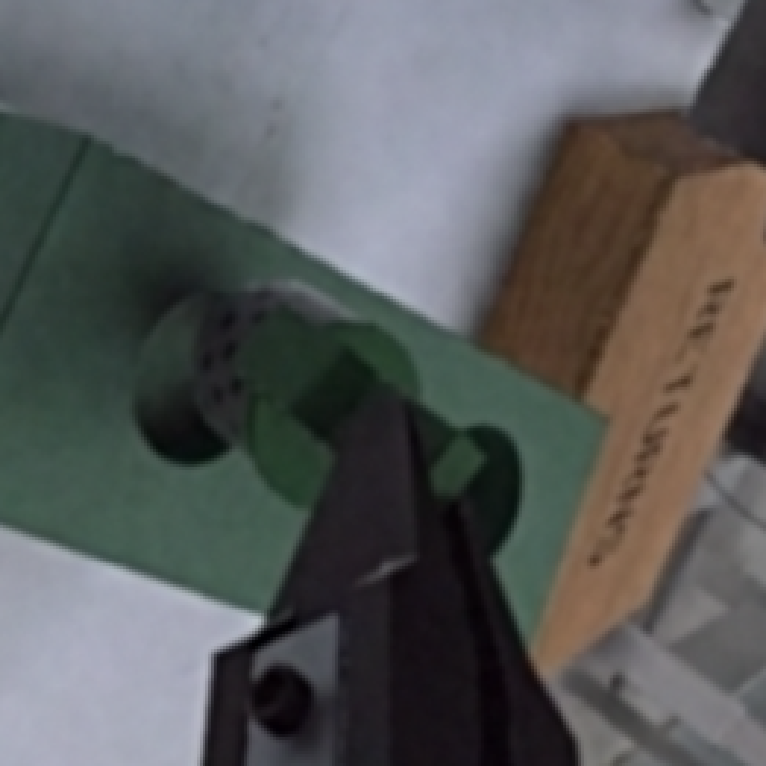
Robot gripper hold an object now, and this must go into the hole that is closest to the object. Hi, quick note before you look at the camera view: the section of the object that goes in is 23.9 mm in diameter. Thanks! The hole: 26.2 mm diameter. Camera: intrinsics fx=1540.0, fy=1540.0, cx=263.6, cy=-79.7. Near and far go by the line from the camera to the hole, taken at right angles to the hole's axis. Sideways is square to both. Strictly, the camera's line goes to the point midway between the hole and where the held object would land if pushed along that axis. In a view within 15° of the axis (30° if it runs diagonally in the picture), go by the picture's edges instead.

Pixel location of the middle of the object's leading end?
[254, 350]
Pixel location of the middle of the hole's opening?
[205, 378]
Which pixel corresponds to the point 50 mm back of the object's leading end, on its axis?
[426, 485]
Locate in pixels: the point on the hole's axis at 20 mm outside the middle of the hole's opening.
[287, 415]
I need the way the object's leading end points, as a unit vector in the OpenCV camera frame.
[-0.41, -0.06, 0.91]
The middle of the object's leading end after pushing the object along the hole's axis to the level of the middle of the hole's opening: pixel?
[215, 334]
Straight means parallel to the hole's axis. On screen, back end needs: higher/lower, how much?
Higher, 8°
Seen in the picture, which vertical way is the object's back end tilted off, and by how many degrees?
Down, 8°
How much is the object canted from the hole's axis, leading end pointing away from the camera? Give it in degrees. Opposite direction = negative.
11
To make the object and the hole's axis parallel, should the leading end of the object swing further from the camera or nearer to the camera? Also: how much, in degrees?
nearer, 11°
